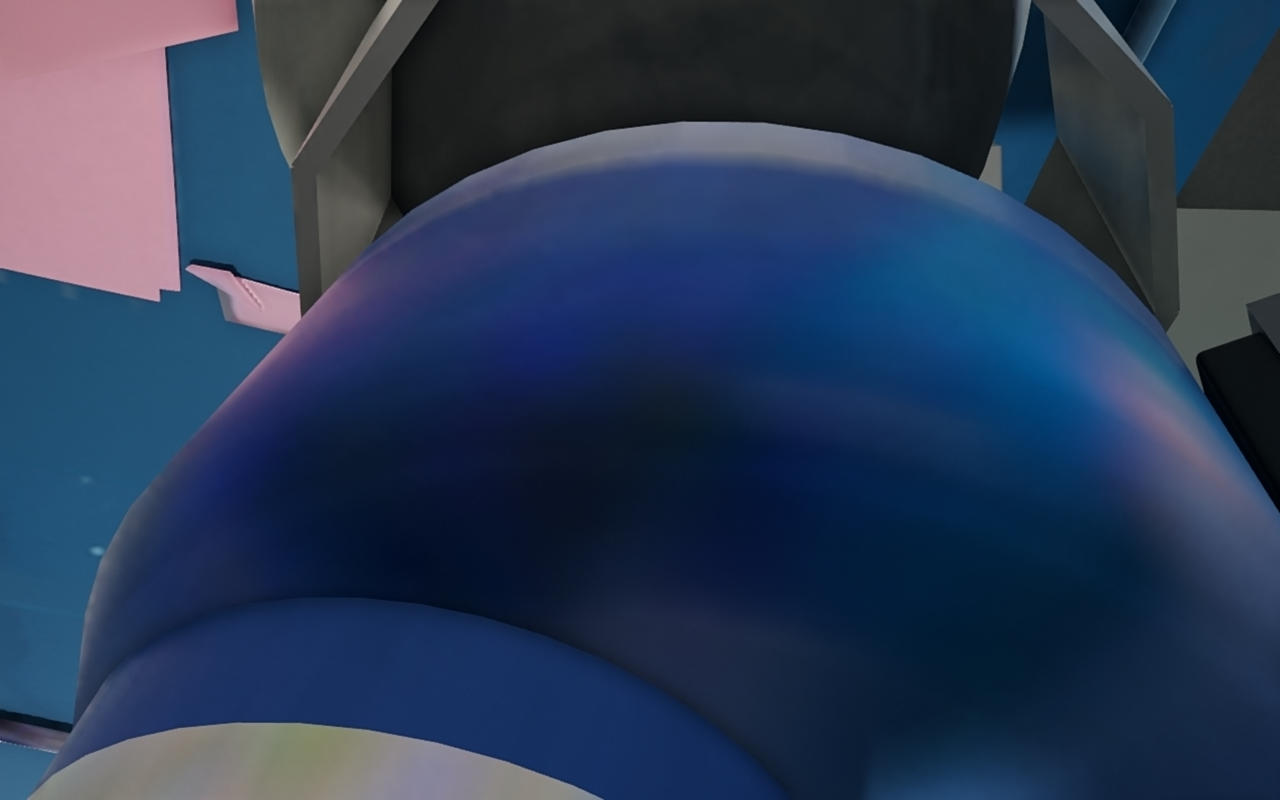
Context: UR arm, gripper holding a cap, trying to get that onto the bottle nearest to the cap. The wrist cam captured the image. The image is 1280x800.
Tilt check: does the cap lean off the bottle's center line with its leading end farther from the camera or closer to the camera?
Farther
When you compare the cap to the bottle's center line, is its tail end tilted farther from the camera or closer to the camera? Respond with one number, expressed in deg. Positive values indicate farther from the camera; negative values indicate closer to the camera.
-8.8
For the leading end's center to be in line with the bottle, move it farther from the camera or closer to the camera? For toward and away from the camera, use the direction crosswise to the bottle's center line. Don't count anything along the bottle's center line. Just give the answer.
Closer
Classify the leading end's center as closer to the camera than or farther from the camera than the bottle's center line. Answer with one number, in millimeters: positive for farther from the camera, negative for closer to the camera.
13.3
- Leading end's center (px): (718, 574)
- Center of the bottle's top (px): (723, 335)
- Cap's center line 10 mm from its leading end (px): (704, 695)
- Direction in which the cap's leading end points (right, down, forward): [0.14, -0.55, 0.82]
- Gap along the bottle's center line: 8.2 mm
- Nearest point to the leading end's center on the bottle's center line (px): (726, 426)
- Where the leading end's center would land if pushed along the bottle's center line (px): (716, 483)
